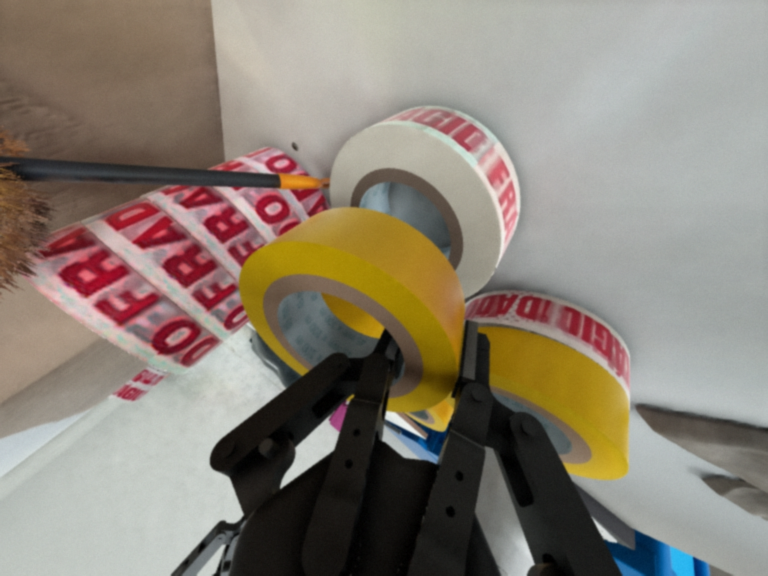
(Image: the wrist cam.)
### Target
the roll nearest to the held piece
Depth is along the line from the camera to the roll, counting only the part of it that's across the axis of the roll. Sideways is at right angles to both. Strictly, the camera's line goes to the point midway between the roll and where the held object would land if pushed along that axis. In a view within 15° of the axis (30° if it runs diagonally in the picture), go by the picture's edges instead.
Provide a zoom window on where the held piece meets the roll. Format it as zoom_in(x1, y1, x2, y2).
zoom_in(140, 20, 580, 460)
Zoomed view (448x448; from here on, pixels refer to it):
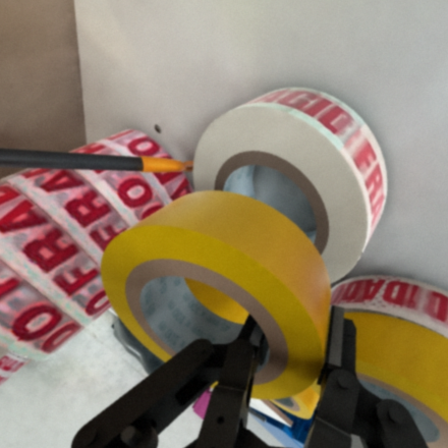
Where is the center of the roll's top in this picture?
(265, 219)
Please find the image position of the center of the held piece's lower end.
(231, 285)
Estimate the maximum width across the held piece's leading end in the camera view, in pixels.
195 px
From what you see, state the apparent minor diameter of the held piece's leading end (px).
137 px
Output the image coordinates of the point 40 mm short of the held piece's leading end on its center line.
(203, 330)
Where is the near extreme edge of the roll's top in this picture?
(331, 140)
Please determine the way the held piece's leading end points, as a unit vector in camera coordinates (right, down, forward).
[0.35, -0.59, 0.73]
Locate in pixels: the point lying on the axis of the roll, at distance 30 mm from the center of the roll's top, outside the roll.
(241, 243)
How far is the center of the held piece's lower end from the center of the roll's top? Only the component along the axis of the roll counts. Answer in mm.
50.3 mm
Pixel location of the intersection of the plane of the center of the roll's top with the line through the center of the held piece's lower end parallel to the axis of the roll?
(269, 242)
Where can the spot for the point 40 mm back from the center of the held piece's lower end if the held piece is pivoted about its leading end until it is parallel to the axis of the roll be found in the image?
(191, 330)
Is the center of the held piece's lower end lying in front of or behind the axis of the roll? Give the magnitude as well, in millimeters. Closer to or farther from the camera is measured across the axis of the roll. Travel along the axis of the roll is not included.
Behind, 14.9 mm
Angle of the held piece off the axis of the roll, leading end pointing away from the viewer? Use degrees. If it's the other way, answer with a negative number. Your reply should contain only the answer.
17.0
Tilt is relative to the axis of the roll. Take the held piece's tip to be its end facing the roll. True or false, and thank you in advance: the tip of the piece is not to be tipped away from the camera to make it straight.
True
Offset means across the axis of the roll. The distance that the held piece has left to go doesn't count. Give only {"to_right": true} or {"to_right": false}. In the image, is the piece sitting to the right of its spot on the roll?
{"to_right": true}
